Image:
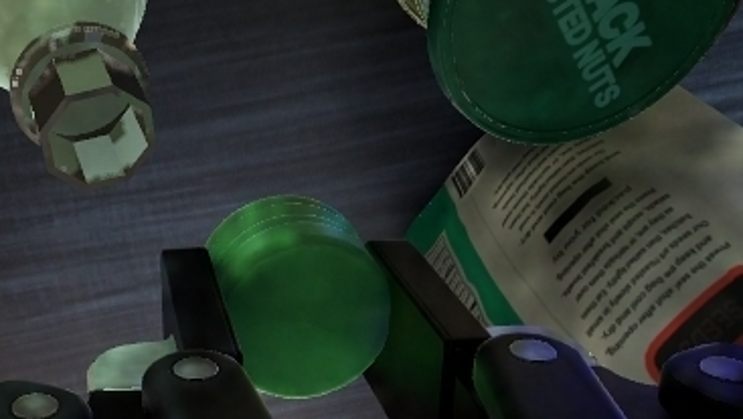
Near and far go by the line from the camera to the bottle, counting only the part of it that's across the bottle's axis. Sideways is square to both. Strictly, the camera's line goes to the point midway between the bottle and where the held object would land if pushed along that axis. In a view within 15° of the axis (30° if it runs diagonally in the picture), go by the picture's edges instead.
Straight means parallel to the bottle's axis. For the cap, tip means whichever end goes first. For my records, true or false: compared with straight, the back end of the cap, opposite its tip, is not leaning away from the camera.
True
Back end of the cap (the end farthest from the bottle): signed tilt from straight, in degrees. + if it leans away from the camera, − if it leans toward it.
-15°
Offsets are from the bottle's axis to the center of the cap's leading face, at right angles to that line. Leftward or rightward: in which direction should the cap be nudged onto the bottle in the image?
Leftward
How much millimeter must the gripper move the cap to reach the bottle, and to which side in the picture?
17.3 mm to the left
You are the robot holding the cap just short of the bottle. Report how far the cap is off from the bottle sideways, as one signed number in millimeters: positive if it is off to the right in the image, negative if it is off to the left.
+17.3 mm
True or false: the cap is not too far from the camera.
False
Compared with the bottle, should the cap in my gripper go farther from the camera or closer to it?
It should go closer to the camera.
